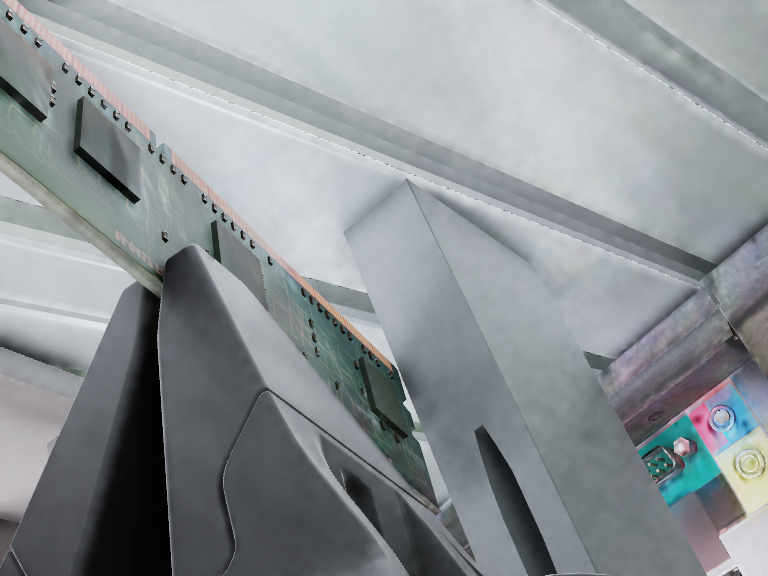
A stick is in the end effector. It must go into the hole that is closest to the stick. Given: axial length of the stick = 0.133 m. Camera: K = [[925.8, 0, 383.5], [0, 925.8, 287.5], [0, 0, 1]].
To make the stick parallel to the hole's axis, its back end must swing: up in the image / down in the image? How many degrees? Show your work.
Leading end at (414,437)
50 mm back along its center line: (217,262)
If it were straight, that would be at (180,355)
The difference has a component of 101.1 px up in the image
At about 7.85 px/mm, that's 101.1 / 7.85 = 12.9 mm
Its back end leans asin(12.9 / 50) = 15° that way, so its leading end points down in the image
Final answer: down, 15 degrees
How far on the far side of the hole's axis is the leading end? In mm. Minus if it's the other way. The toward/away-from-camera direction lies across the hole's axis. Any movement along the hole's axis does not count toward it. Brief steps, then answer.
Leading end at (414,437), hole at (517,516)
Gap along the axis ≈ 3.4 mm
Pushed straight in, it lands at (426,441)
Its miss has a component of 108.6 px farther from the camera
Scale that way ≈ 5.27 px/mm
Offset = 108.6 / 5.27 = 20.6 mm
Final answer: 20.6
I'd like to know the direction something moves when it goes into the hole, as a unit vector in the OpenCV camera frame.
[0.61, 0.32, 0.73]
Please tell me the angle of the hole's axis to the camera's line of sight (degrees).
31 degrees
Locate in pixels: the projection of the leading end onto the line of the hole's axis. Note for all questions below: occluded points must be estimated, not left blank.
(506,513)
